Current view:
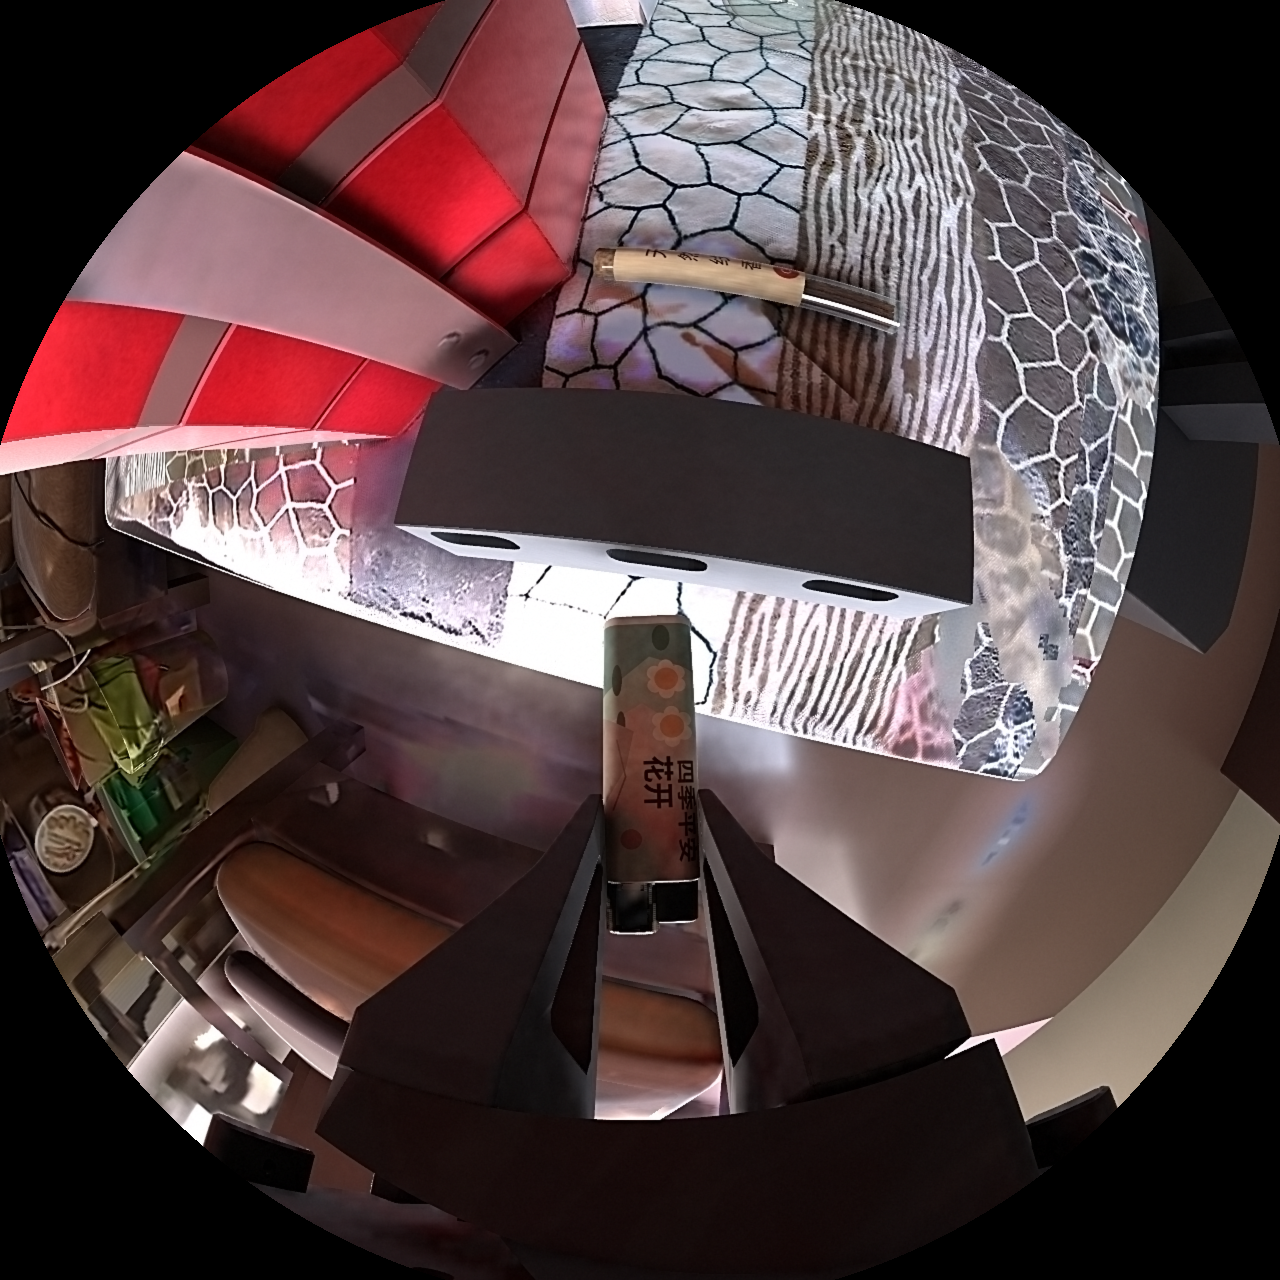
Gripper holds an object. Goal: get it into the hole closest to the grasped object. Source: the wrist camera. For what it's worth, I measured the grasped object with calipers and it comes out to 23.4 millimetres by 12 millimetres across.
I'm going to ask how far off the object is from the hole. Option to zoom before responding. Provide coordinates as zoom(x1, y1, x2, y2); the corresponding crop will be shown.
zoom(380, 500, 890, 1010)
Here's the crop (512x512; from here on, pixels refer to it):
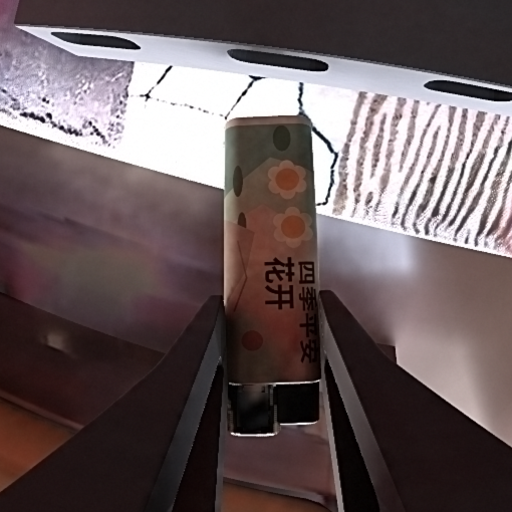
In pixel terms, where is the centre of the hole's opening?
(278, 60)
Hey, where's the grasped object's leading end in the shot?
(268, 123)
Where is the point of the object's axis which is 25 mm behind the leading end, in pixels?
(270, 213)
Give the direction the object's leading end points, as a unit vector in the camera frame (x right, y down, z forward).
[-0.02, -0.93, 0.36]
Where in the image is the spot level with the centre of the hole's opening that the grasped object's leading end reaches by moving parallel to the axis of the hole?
(277, 58)
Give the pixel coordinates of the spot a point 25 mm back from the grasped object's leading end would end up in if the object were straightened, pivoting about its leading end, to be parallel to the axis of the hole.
(254, 214)
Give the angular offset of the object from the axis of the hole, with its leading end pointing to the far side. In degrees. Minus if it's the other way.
19.7
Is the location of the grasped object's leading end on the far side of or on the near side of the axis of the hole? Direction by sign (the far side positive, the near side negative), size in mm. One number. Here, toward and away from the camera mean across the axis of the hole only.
-3
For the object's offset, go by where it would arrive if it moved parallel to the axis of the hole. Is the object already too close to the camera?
Yes
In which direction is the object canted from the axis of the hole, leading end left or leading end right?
Left
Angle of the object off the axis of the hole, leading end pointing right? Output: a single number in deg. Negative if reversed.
-9.3
